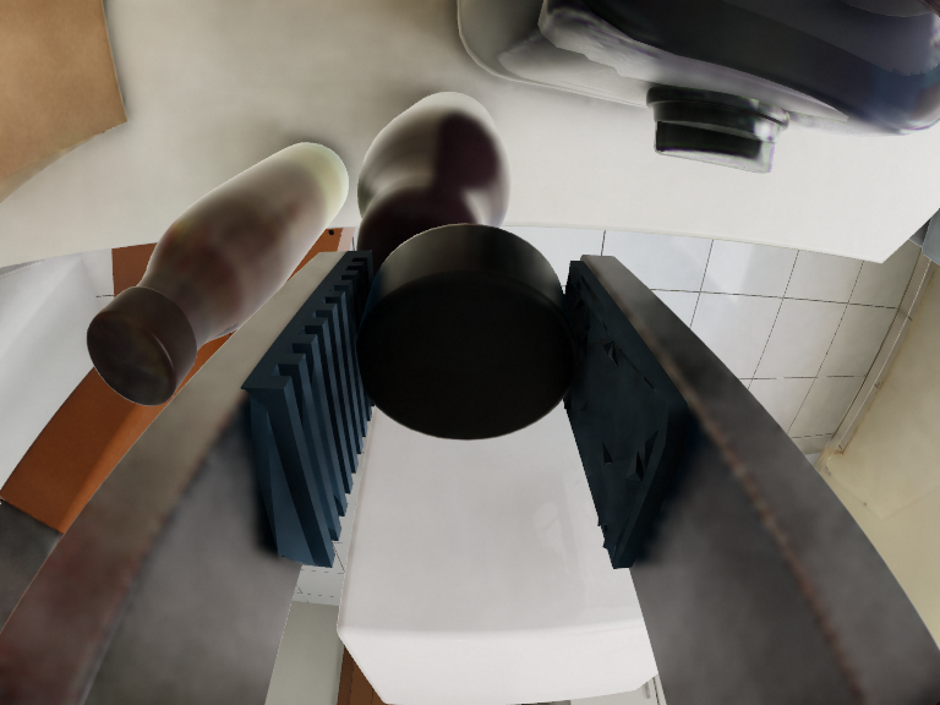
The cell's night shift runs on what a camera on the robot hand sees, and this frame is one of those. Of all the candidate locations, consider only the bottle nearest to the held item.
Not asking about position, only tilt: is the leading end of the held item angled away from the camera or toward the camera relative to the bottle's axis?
toward

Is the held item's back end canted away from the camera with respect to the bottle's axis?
yes

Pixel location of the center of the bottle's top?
(416,263)

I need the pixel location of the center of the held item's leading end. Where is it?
(466,309)

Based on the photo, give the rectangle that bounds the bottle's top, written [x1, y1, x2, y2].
[363, 211, 470, 309]

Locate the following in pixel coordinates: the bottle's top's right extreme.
(470,269)

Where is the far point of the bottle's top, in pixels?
(412,309)

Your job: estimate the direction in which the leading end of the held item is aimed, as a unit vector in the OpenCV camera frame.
[0.00, -0.66, 0.75]

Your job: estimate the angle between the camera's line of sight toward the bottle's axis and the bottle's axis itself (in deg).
24.8°

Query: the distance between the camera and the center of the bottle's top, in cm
9.2 cm

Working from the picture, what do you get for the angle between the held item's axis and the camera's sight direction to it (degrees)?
36.0°

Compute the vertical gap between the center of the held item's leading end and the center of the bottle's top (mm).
17.9 mm

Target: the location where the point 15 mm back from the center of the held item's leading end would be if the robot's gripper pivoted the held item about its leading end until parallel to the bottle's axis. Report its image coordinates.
(466,365)

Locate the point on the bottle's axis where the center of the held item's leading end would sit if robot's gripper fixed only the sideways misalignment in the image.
(405,308)

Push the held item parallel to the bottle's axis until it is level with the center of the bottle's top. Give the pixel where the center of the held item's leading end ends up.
(466,264)

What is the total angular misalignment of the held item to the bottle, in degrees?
6.2°
